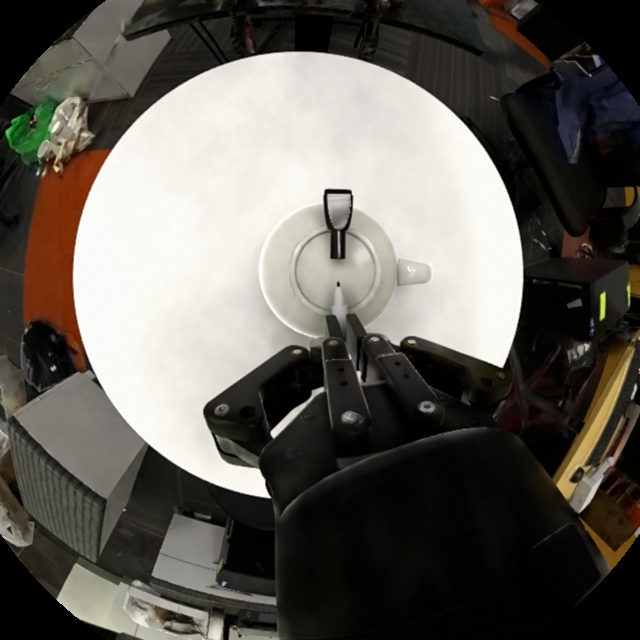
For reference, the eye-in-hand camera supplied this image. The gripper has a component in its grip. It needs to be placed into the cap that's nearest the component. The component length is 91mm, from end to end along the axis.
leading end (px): (338, 280)
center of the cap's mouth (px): (337, 259)
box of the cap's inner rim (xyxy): [332, 259, 343, 259]
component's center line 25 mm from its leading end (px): (340, 318)
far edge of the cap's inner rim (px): (337, 259)
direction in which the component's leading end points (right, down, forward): [-0.06, -0.99, -0.14]
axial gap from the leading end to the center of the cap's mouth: 14 mm
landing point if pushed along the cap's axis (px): (338, 259)
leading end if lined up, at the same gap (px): (337, 280)
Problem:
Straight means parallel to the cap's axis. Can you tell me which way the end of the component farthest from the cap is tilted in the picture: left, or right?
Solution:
Right
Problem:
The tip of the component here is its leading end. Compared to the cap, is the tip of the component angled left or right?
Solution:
Left.
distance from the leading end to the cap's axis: 3 mm
